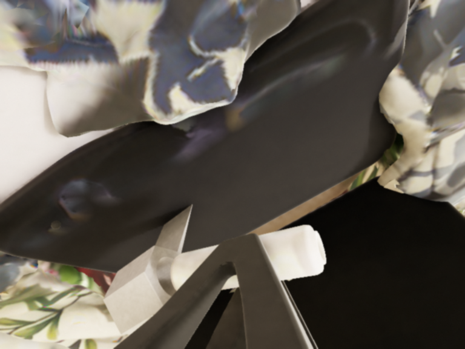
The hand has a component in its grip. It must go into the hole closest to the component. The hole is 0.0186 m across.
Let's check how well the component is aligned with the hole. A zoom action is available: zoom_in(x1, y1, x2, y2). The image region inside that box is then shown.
zoom_in(90, 119, 320, 349)
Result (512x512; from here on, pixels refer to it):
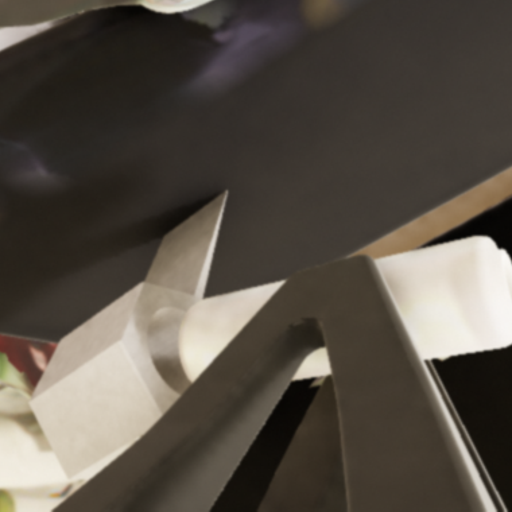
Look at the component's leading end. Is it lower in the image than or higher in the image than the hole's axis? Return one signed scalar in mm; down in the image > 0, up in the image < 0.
0.9
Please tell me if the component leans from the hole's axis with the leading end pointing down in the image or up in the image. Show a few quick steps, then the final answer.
Leading end at (199, 346)
50 mm back along its center line: (460, 295)
If it were straight, that would be at (422, 203)
The difference has a component of 97.1 px down in the image
At about 6.6 px/mm, that's 97.1 / 6.6 = 14.7 mm
Its back end leans asin(14.7 / 50) = 17° that way, so its leading end points up in the image
Answer: up
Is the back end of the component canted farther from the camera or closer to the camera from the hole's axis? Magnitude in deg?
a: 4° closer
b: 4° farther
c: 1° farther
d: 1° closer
a
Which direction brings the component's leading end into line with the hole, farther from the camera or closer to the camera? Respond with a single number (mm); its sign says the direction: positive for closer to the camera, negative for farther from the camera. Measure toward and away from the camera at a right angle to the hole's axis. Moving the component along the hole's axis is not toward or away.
-5.3
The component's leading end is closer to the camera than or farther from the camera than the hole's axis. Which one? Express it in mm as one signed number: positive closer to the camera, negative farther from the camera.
5.3
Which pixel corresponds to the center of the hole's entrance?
(183, 350)
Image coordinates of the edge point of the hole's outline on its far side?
(208, 335)
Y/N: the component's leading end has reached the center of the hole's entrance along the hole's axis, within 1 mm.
no
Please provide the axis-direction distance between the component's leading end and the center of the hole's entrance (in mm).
7.4
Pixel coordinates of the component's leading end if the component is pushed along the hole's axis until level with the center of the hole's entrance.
(170, 365)
